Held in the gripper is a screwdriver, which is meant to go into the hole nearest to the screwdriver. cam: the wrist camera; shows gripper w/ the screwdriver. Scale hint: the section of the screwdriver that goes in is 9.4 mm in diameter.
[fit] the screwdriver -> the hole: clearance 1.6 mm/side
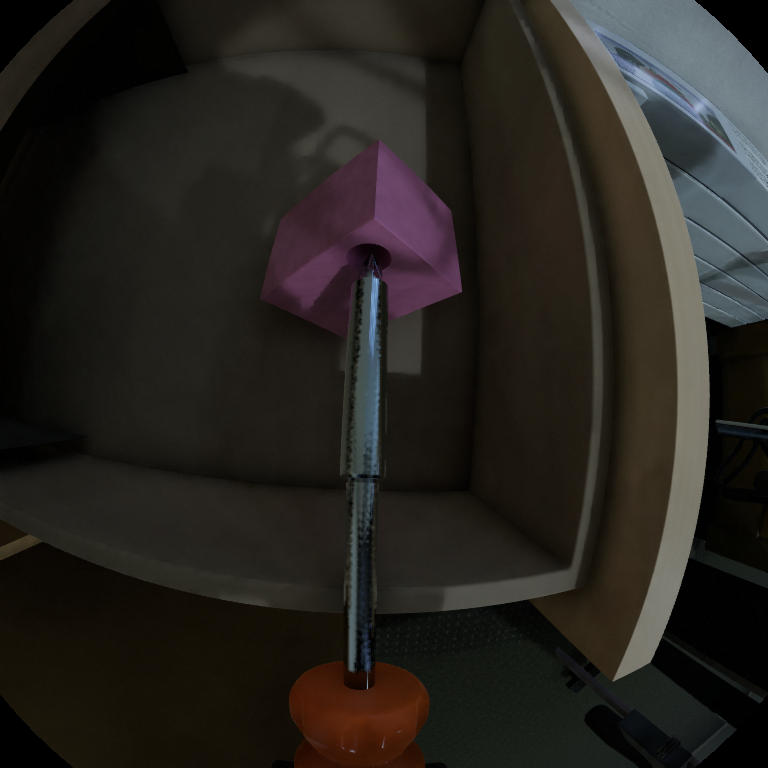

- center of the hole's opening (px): (368, 258)
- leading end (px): (371, 254)
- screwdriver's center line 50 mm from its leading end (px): (363, 441)
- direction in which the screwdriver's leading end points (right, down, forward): [0.02, -0.94, 0.34]
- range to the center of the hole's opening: 9.6 cm
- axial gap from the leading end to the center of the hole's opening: 0 mm
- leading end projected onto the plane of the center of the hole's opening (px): (371, 254)
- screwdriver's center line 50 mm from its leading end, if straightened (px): (363, 442)
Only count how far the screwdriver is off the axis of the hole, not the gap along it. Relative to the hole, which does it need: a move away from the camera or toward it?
away
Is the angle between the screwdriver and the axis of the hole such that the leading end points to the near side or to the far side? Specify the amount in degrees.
far side, 1 deg
